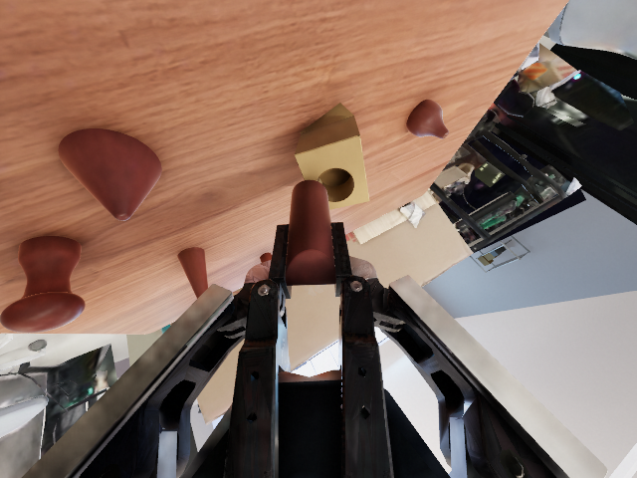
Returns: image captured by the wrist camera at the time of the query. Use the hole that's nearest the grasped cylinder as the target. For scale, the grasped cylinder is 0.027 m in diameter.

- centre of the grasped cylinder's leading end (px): x=309, y=195
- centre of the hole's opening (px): x=335, y=186
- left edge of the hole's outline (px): x=316, y=185
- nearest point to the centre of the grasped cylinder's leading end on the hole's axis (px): x=335, y=187
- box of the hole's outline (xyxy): [316, 168, 354, 202]
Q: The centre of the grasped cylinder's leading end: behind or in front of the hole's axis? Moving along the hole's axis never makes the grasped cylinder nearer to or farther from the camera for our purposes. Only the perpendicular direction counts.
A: behind
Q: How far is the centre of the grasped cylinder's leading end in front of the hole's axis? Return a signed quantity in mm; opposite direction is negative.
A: -7.9
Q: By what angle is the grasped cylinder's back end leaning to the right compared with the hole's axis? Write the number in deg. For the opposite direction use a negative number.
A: 5
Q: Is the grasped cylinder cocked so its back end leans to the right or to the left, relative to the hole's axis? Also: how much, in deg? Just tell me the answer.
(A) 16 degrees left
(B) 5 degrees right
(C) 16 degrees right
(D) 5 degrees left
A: B
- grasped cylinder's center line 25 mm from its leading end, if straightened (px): x=306, y=217
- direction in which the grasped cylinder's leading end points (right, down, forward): [-0.04, -0.73, 0.68]
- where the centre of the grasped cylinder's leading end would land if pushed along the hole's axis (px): x=309, y=194
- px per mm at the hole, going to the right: 1.4
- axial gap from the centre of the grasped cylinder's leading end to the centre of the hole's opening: 2.1 mm
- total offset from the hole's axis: 20.0 mm
